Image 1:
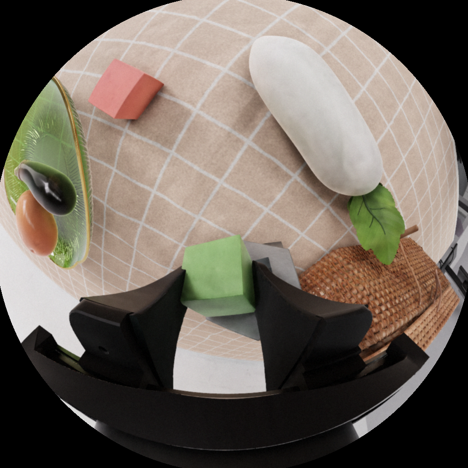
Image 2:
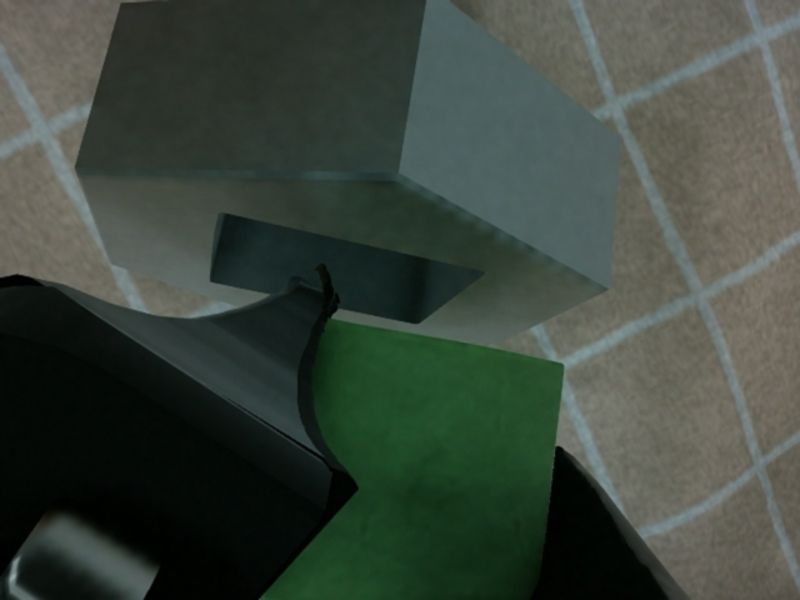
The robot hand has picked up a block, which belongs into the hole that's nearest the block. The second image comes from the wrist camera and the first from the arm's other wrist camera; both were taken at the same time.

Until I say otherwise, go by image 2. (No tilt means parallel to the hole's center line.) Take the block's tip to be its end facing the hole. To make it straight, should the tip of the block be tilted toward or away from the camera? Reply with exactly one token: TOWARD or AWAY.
AWAY
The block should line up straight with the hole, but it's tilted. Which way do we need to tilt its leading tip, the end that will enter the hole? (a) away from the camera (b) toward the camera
a
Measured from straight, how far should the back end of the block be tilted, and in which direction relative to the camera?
4.6°, toward the camera
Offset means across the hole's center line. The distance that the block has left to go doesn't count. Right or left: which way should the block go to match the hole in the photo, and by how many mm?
Left, 12 mm
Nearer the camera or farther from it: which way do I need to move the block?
Farther from it.
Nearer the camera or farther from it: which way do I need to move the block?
Farther from it.
